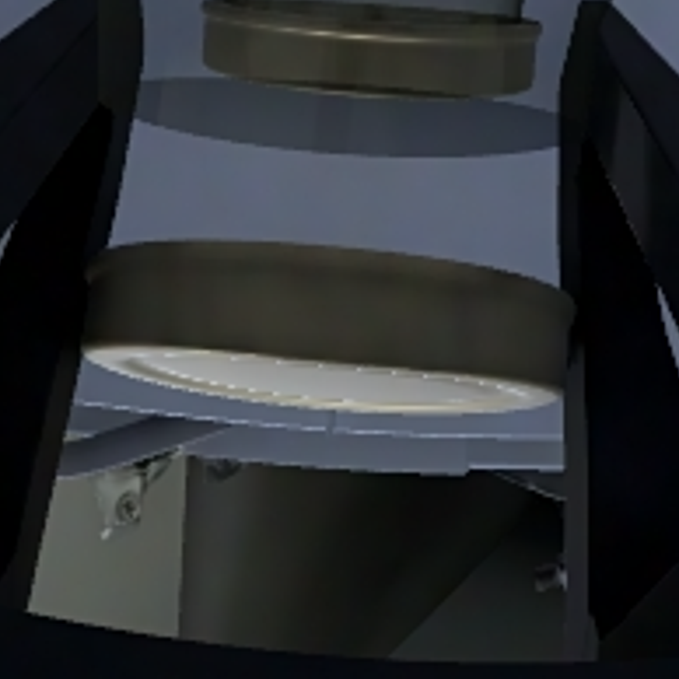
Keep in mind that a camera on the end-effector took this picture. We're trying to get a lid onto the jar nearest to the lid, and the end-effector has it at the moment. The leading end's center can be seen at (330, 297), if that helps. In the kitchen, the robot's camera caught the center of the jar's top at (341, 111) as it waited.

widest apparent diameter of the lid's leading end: 489 px
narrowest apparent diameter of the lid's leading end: 89 px
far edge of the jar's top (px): (343, 83)
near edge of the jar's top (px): (337, 154)
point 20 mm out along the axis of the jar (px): (323, 332)
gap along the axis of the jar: 21.2 mm
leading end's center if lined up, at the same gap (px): (322, 344)

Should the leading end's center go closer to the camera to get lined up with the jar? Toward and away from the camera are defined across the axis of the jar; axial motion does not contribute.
yes

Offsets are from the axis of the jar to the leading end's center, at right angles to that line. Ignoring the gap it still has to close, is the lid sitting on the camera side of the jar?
No

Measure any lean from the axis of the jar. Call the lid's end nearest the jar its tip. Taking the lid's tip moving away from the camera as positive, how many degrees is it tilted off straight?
28°

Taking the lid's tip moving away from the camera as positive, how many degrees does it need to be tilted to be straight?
-28°
